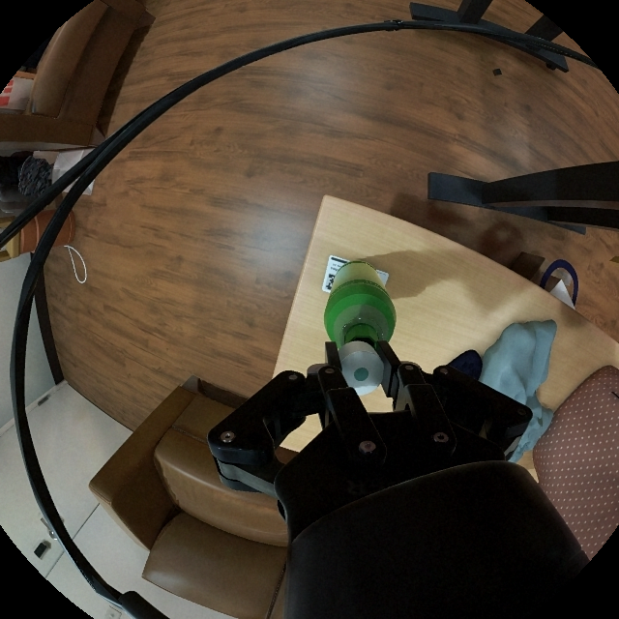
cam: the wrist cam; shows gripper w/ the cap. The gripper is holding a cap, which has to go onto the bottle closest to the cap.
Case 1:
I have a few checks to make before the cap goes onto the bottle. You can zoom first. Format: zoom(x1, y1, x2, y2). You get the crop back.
zoom(300, 290, 400, 390)
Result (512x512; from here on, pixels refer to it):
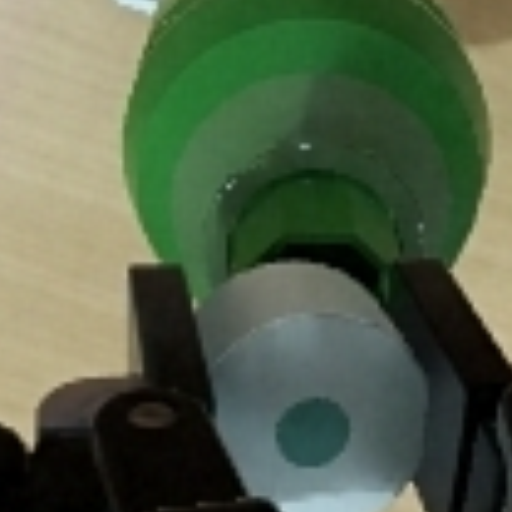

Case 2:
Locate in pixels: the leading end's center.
[283, 367]

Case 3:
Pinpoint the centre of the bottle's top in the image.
[317, 311]

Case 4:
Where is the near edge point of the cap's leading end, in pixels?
[277, 259]

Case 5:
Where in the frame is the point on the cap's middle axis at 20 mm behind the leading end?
[312, 431]

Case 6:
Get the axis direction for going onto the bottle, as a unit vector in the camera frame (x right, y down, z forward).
[0.15, -0.33, 0.93]

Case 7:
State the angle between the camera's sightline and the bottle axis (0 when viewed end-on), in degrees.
28°

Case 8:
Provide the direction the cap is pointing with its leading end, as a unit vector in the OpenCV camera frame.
[0.00, -0.19, 0.98]

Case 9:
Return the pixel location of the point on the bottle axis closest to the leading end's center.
[318, 333]

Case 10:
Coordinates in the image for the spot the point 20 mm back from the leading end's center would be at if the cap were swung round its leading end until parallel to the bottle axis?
[283, 453]

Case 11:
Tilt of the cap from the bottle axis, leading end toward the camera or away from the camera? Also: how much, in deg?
away, 8°

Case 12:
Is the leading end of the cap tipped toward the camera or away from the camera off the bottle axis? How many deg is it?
away, 8°

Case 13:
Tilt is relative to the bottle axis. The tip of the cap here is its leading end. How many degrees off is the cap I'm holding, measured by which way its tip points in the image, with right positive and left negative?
-10°

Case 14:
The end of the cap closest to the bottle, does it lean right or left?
It leans left.

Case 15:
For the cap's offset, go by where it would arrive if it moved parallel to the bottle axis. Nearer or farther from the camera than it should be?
farther

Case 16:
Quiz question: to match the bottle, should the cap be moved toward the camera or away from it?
Toward it

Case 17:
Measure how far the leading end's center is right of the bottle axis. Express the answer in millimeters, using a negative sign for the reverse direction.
-4.7

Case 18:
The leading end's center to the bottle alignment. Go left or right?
right
